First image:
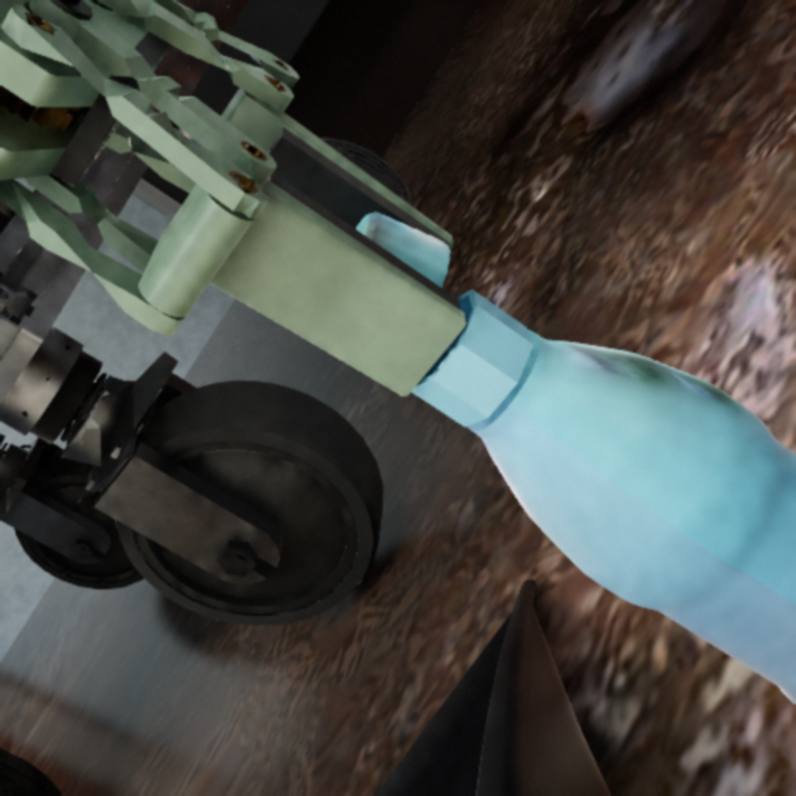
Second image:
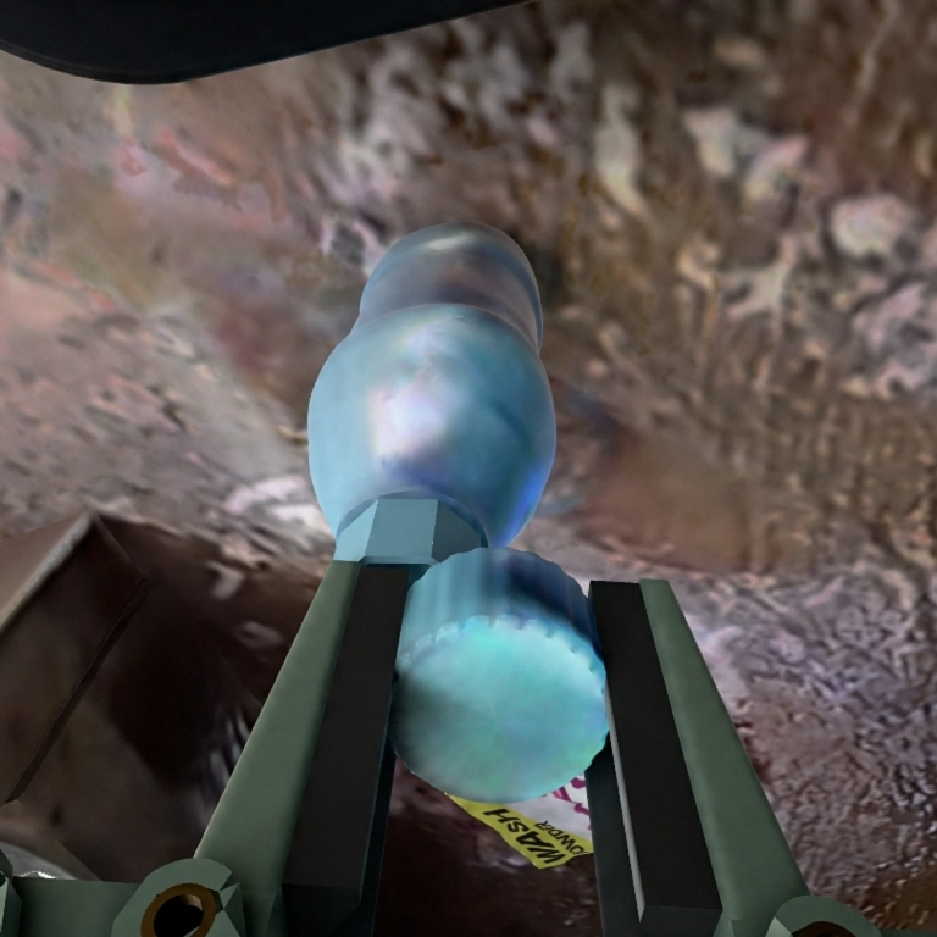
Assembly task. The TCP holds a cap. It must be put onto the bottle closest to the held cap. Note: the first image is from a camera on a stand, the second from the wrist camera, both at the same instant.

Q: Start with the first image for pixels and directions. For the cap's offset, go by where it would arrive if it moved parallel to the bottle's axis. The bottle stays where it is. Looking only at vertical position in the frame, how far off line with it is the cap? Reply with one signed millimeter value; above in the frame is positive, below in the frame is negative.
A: +3.5 mm

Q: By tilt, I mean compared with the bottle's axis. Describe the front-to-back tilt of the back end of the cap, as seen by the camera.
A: Leaning away from the camera

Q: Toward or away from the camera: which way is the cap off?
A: Away from the camera

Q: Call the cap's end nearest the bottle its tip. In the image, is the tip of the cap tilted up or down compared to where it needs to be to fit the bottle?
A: up

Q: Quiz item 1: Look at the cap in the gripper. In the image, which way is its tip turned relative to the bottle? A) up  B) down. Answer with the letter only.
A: A

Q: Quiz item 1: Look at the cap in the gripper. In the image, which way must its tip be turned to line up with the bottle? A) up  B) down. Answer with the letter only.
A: B
